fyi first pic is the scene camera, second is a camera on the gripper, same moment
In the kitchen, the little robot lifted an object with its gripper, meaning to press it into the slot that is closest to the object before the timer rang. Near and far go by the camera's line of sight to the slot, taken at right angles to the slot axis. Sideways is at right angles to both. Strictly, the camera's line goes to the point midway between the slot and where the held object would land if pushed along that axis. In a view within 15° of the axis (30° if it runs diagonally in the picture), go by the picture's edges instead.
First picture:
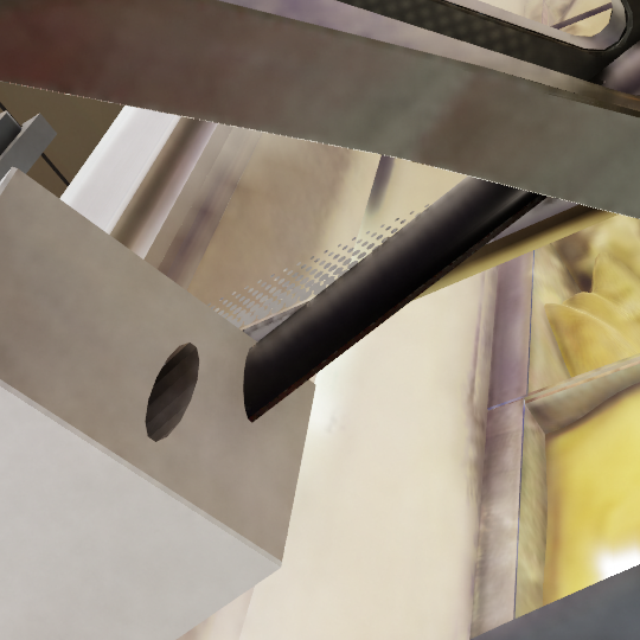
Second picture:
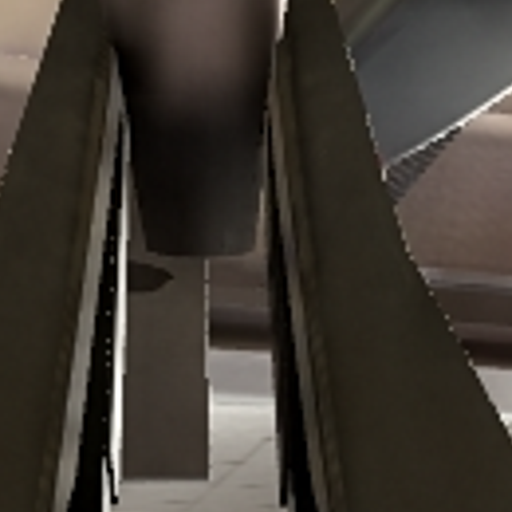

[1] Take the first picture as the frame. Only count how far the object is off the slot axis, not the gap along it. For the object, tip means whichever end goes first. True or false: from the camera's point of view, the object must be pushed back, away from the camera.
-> True
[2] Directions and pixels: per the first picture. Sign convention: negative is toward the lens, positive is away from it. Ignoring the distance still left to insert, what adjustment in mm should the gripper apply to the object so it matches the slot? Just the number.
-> 8
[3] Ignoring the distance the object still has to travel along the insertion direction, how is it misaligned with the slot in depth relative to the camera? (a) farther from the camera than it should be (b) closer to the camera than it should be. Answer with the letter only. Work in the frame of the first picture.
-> b
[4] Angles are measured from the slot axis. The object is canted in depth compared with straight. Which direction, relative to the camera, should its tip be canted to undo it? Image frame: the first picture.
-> Away from the camera
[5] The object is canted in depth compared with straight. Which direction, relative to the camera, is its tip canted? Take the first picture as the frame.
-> Toward the camera
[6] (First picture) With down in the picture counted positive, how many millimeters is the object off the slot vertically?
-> 5 mm
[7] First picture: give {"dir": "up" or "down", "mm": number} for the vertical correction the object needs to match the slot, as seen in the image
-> {"dir": "up", "mm": 5}
